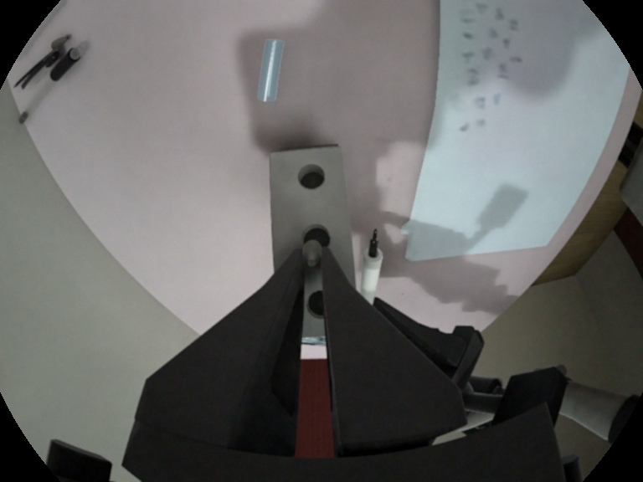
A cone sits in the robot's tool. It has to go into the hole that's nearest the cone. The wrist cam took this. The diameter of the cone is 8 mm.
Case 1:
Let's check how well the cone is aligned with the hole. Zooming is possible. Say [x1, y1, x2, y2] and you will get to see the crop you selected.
[260, 220, 360, 320]
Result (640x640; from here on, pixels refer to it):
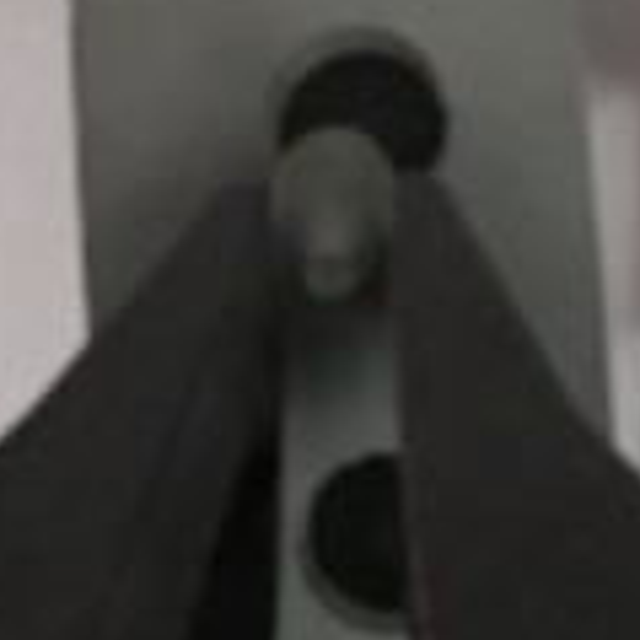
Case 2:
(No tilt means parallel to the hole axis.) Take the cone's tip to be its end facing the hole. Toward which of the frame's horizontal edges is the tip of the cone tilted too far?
Toward the top edge
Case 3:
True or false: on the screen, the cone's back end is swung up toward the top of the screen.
False
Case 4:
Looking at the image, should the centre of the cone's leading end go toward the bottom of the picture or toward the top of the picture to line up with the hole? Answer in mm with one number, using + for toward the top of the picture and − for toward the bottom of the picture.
4.8
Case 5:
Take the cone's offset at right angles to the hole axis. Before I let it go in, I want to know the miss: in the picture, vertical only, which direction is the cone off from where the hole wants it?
Down
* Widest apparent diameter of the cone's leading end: 118 px
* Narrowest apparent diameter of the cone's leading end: 109 px
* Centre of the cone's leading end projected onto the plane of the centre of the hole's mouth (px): [336, 185]
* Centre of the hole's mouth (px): [356, 116]
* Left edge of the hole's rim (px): [262, 117]
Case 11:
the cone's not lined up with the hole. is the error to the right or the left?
to the left
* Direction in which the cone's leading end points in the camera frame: [-0.01, -0.30, 0.95]
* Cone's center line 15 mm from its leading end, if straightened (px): [318, 158]
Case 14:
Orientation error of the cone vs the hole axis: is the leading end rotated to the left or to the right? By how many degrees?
Left, 2°
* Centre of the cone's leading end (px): [335, 183]
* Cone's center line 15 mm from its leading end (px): [328, 266]
